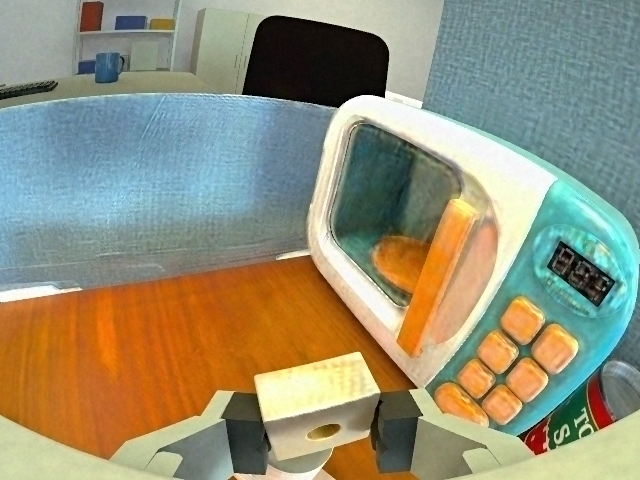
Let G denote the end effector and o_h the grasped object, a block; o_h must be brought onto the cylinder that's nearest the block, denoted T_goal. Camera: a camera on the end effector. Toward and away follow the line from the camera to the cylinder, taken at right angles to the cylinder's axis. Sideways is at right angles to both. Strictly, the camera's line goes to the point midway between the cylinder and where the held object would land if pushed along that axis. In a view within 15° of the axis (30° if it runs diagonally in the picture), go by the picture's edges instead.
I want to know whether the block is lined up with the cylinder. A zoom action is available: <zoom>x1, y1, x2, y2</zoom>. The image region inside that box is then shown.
<zoom>230, 300, 410, 480</zoom>
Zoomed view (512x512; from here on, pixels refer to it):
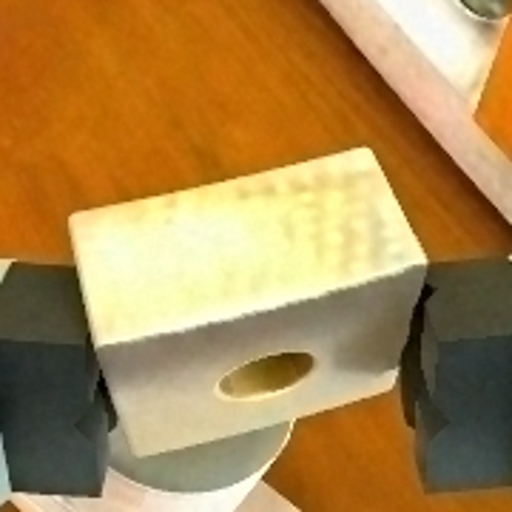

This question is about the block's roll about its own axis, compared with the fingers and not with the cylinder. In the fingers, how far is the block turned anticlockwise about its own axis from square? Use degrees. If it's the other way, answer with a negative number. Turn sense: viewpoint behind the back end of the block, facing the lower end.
16
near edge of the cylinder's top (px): [132, 484]
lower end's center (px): [247, 373]

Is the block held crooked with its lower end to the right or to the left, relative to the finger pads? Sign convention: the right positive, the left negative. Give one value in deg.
0
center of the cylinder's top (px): [182, 387]

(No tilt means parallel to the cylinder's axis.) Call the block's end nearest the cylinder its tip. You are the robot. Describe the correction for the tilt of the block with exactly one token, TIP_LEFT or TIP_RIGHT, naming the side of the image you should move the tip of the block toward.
TIP_LEFT

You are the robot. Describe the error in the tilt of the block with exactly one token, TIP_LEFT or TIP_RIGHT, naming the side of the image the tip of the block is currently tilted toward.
TIP_RIGHT
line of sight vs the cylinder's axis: 24°
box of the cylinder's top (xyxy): [63, 289, 297, 496]
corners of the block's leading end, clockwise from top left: [105, 348], [349, 288], [394, 390], [133, 460]
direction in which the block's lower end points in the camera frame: [0.00, 0.85, 0.53]
